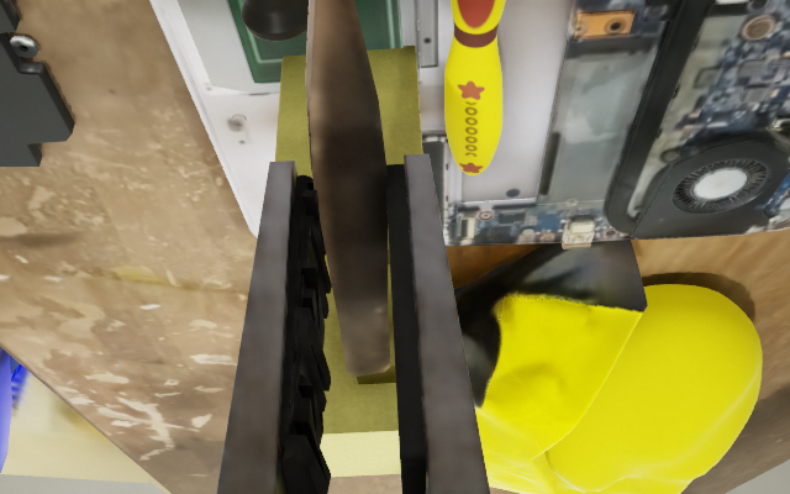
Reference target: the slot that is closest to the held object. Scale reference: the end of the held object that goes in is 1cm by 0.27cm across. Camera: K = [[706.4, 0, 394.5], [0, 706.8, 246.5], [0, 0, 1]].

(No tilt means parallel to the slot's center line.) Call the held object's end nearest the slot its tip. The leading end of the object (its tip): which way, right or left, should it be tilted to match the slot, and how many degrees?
Right, 4.0°
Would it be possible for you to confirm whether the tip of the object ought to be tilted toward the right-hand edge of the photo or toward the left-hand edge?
It ought to be tilted toward the right-hand edge.
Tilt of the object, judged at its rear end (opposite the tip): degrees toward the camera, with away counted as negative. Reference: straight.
-6.1°
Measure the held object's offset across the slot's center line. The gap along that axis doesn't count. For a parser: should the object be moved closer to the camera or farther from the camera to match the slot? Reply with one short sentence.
It should be moved closer to the camera.
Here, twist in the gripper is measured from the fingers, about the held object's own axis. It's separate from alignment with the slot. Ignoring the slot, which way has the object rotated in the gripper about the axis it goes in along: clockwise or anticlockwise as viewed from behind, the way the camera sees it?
anticlockwise
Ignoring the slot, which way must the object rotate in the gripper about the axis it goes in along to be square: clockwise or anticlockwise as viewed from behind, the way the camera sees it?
clockwise
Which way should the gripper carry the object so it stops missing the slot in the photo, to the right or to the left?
It should carry it to the right.
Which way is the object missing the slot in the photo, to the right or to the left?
It's missing it to the left.
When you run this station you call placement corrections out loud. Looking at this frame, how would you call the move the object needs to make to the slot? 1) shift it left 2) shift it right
2
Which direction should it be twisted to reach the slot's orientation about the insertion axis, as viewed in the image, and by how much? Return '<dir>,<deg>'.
clockwise,8.7
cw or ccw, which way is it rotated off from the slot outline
ccw
